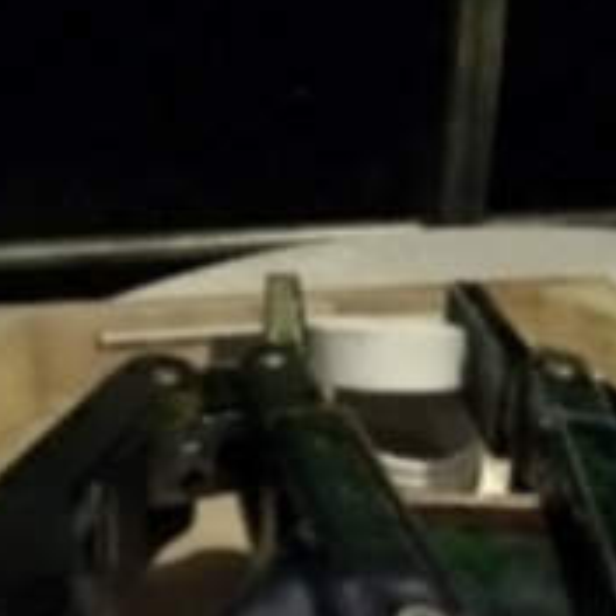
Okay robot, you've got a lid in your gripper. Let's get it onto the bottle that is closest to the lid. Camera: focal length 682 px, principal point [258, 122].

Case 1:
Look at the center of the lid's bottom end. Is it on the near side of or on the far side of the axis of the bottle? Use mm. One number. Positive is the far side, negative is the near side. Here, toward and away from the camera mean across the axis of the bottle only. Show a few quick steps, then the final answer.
Bottom at [376, 376], bottle at [405, 410]
Gap along the axis ≈ 11.2 mm
Pushed straight on, it lands at [372, 418]
Its miss has a component of 13.9 px to the near side
Scale that way ≈ 2.86 px/mm
Offset = 13.9 / 2.86 = 4.9 mm
=> -4.9
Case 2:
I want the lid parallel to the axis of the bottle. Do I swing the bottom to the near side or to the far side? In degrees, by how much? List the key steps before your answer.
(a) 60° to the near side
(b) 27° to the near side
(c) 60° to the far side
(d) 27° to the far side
If it were straight, the lid would be seen about 55° from end-on
It's seen about 82° from end-on
Its rear end leans 82 - 55 = 27° to the far side, so its bottom points to the near side
=> d
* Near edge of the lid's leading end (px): [367, 391]
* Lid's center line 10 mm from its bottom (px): [375, 330]
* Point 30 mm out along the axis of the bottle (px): [416, 295]
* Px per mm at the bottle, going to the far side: 2.8
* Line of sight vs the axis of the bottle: 53°
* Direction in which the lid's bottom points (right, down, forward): [-0.03, 0.98, -0.21]
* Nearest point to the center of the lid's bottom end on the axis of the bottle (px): [409, 369]
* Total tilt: 28°
